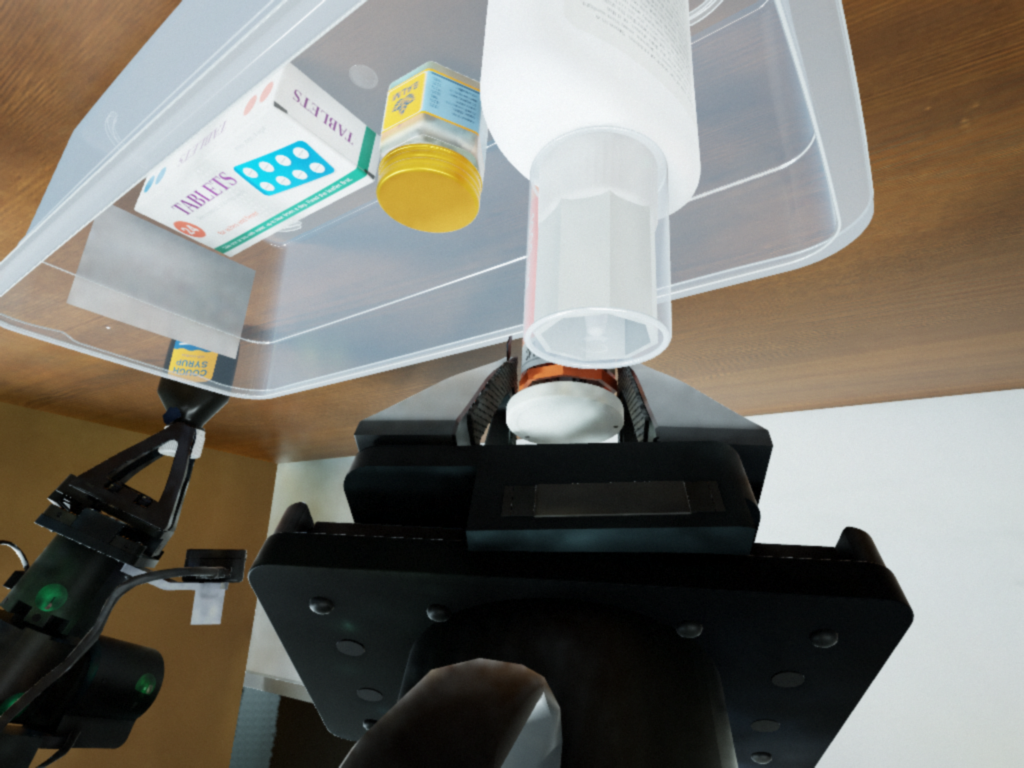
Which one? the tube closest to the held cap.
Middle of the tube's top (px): (567, 391)
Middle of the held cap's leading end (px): (564, 409)
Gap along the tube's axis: 4.8 mm
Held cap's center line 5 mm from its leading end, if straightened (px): (564, 425)
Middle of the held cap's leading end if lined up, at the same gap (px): (566, 407)
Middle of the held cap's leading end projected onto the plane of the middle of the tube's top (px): (564, 393)
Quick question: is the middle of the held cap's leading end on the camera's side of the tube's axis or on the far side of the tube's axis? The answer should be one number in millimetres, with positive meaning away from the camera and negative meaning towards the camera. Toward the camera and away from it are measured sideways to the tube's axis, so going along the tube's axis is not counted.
2.2
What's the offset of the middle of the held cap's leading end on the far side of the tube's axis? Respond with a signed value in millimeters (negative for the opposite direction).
2.2
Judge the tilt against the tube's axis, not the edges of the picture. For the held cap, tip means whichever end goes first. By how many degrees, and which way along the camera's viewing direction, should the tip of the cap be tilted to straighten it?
10.4° toward the camera
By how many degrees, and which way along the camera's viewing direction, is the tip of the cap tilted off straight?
10.4° away from the camera
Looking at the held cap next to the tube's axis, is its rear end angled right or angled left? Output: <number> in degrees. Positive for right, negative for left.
1.2
